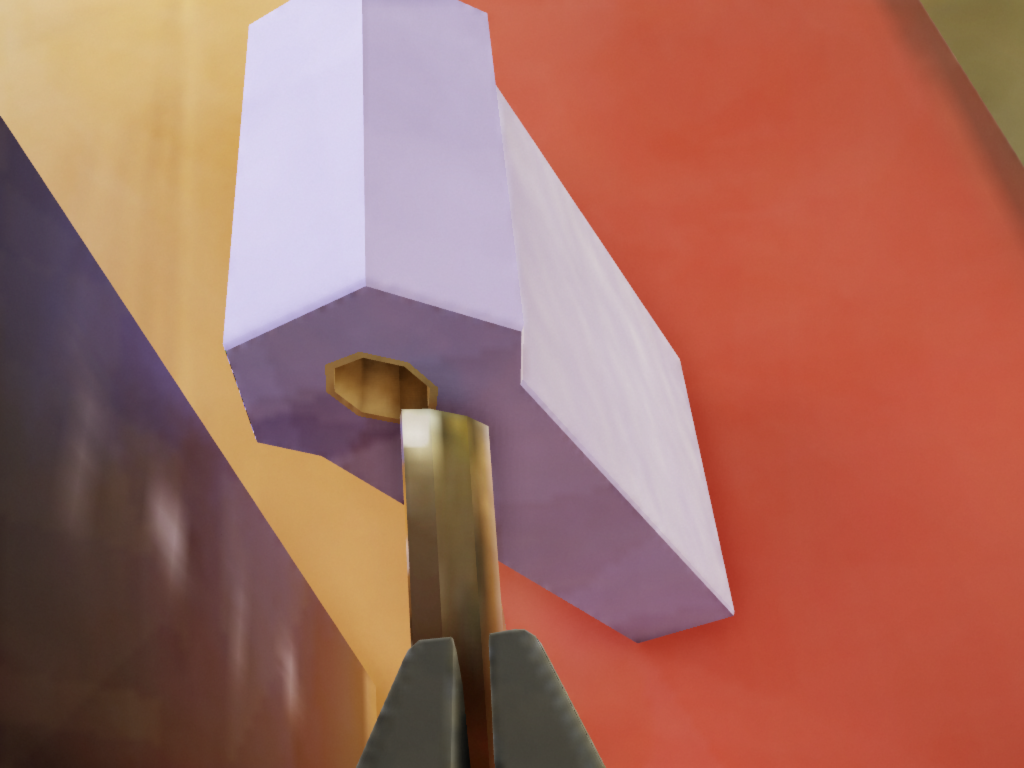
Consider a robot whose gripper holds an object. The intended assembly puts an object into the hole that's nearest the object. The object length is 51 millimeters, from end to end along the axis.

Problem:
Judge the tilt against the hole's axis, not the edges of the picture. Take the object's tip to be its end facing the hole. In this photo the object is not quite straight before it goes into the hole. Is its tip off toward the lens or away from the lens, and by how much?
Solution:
Toward the lens, 18°
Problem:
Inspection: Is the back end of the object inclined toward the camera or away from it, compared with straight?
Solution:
The back end is inclined 18° away from the camera.
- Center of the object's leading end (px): (443, 415)
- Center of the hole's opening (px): (382, 389)
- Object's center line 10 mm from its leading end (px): (450, 530)
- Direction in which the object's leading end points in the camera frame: [-0.08, -0.95, 0.29]
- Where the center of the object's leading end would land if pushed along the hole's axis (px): (442, 387)
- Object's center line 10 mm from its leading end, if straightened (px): (450, 518)
